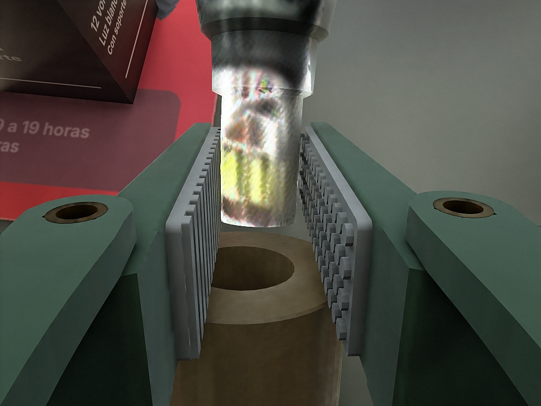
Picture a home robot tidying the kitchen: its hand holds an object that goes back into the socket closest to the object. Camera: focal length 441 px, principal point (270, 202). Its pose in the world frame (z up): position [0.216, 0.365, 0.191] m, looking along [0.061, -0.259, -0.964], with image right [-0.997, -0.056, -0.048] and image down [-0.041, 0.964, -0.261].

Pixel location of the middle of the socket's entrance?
(241, 265)
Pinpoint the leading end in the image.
(256, 220)
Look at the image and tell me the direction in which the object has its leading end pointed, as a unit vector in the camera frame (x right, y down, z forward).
[-0.04, 0.99, 0.13]
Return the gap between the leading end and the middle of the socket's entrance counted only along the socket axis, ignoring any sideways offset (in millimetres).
9.7
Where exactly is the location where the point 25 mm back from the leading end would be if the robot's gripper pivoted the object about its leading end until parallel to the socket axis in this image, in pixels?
(258, 123)
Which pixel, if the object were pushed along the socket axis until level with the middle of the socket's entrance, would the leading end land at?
(256, 254)
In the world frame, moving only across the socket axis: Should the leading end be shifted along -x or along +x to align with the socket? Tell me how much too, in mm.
2.9 mm +x
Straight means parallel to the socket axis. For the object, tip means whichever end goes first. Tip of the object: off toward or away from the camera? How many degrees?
Toward, 8°
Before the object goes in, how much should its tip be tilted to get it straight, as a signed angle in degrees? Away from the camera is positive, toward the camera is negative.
+8°
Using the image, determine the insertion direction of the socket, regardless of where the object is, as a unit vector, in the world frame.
[0.00, 0.86, -0.51]
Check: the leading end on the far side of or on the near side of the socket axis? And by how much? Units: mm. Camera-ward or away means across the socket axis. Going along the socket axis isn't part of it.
7.5 mm to the far side
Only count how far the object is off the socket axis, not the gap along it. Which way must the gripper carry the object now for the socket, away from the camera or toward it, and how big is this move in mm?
Toward the camera, 7.5 mm.
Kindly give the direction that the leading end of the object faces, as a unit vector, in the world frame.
[0.01, 0.92, -0.38]
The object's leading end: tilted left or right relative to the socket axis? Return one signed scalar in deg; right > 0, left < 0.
-1
